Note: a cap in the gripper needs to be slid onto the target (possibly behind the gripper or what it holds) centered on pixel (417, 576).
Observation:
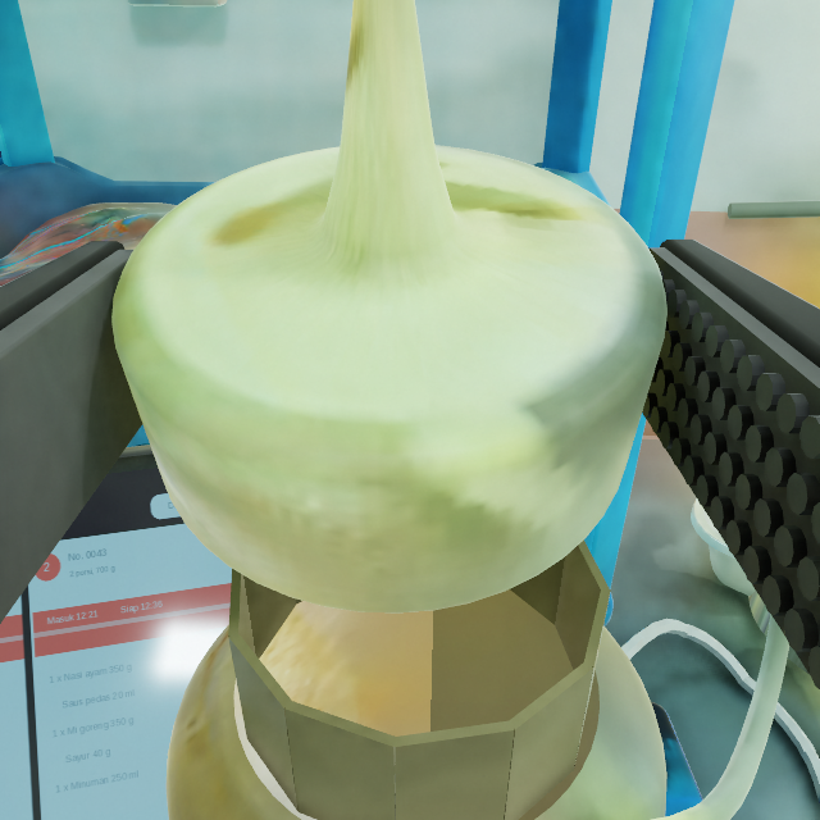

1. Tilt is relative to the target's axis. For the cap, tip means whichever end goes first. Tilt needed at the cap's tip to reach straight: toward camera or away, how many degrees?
Toward, 12.6°
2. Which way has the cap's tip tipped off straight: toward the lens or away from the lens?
Away from the lens, by 12.6°.
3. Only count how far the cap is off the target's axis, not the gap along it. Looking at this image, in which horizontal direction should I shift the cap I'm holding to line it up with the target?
To the right.
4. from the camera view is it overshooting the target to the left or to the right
to the left
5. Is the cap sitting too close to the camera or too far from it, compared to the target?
Too far
